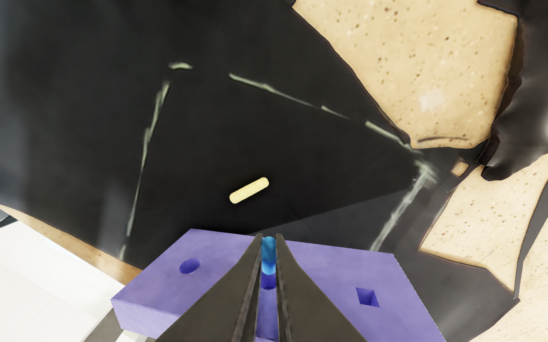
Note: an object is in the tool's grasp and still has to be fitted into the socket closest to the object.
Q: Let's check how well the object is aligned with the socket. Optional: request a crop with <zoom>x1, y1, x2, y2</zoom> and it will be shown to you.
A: <zoom>220, 230, 320, 330</zoom>
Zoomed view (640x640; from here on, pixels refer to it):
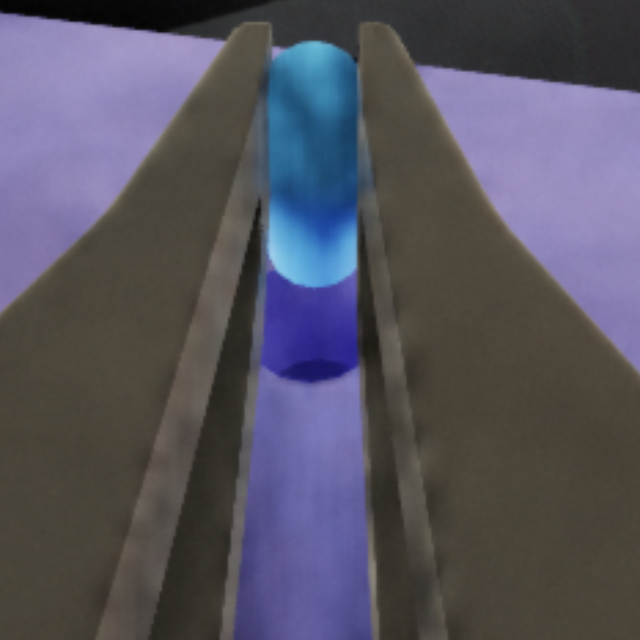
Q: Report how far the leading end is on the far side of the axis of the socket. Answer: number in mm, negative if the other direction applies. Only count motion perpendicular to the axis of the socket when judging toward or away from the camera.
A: -4.0
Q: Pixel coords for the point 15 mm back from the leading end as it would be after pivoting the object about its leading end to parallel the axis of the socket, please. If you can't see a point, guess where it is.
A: [312, 127]
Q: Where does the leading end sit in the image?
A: [317, 251]
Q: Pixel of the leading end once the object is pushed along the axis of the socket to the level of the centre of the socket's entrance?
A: [320, 348]
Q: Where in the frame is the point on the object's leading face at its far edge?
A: [315, 208]
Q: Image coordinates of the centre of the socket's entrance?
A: [313, 315]
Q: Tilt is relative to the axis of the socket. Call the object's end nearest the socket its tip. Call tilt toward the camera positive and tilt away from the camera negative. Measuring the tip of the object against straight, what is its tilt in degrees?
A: -9°
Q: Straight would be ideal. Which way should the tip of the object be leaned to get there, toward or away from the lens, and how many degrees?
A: Toward the lens, 9°
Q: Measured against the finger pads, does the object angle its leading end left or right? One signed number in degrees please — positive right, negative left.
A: 1
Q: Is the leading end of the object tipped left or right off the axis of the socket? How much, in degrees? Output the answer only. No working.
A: 0°
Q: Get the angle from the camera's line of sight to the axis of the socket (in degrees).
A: 42
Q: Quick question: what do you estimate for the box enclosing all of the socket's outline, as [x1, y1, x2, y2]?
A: [241, 256, 384, 383]
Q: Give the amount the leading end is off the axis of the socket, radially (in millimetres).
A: 4.0
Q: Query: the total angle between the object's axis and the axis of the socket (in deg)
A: 9
